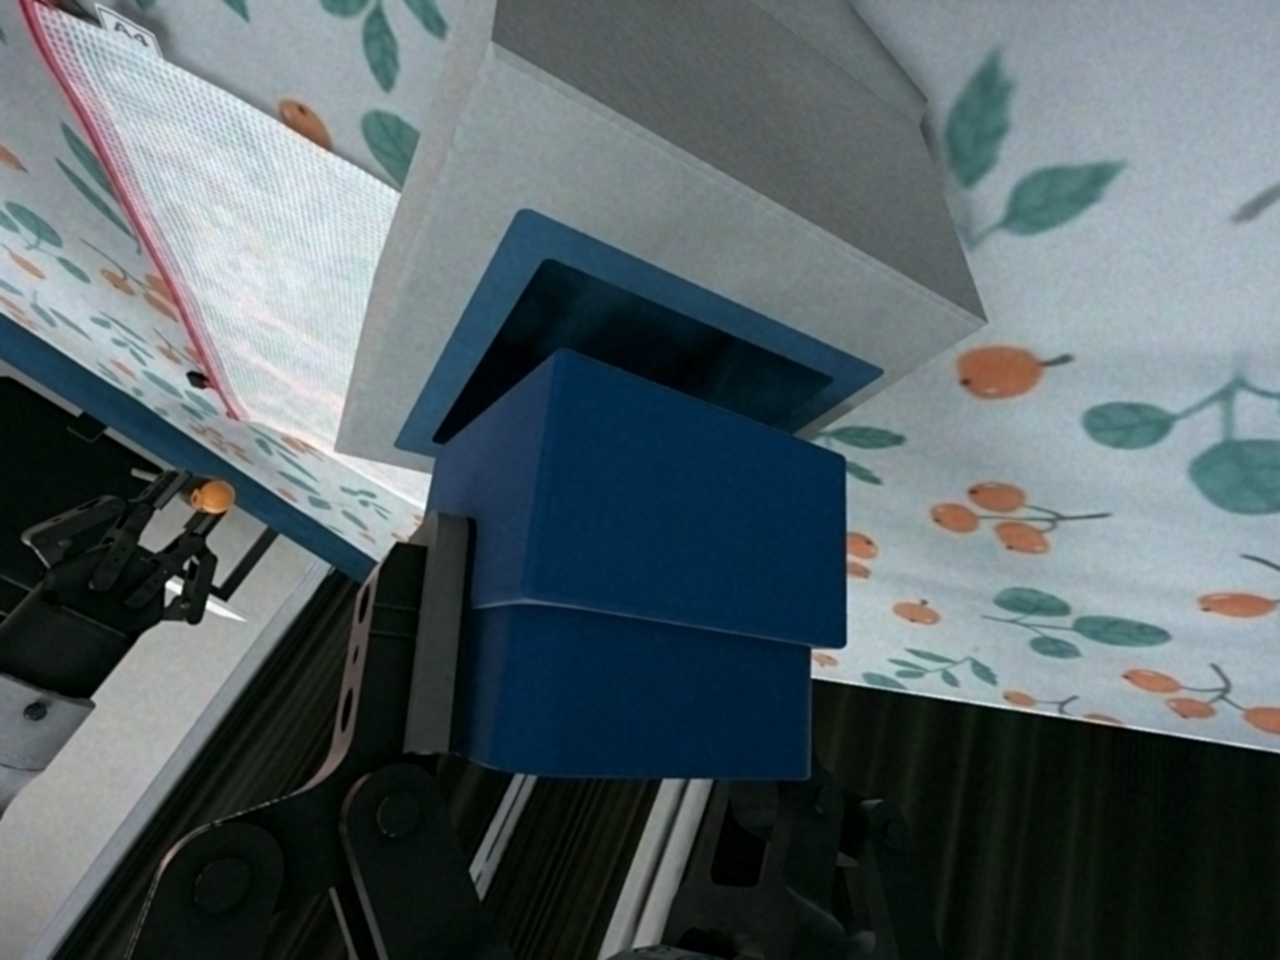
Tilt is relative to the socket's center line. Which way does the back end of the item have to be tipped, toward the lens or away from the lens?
Toward the lens

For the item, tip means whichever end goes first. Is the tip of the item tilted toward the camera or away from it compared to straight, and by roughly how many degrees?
Toward the camera, 10°

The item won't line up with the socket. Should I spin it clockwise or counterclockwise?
Spin it 2° counterclockwise.

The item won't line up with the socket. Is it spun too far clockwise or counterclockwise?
It's spun 2° too far clockwise.

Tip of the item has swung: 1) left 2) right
2

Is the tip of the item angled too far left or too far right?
Too far right

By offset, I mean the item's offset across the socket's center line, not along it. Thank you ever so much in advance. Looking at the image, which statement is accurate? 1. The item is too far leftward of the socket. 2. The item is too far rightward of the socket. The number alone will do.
2

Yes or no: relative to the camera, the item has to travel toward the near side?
Yes

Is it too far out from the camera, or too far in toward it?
Too far out from the camera, 0.7 mm.

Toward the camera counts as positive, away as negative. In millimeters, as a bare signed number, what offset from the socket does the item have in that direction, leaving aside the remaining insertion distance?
-0.7
